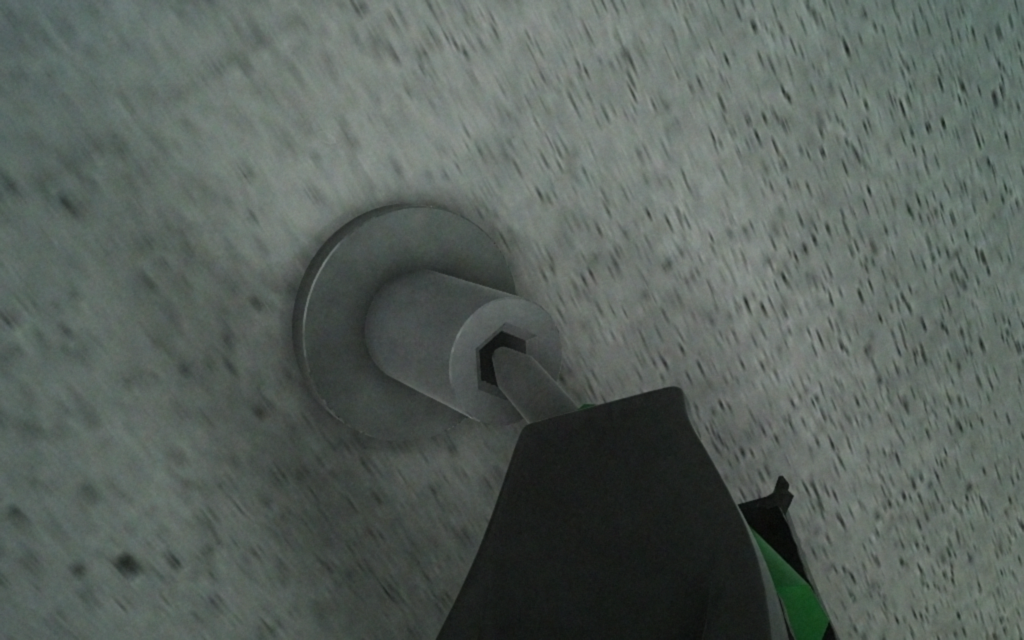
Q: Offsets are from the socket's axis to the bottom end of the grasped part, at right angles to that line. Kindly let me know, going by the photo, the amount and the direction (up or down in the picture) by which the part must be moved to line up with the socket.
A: Down, 0.7 mm
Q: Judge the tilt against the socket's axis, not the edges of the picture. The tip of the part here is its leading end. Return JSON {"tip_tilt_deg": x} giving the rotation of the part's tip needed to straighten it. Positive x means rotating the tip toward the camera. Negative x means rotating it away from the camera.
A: {"tip_tilt_deg": 2}
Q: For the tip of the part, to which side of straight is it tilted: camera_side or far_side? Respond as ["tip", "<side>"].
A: ["tip", "far_side"]
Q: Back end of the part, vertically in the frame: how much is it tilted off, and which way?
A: 15°, down
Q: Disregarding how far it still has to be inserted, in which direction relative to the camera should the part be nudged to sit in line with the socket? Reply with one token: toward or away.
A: away
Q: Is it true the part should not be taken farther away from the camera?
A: No
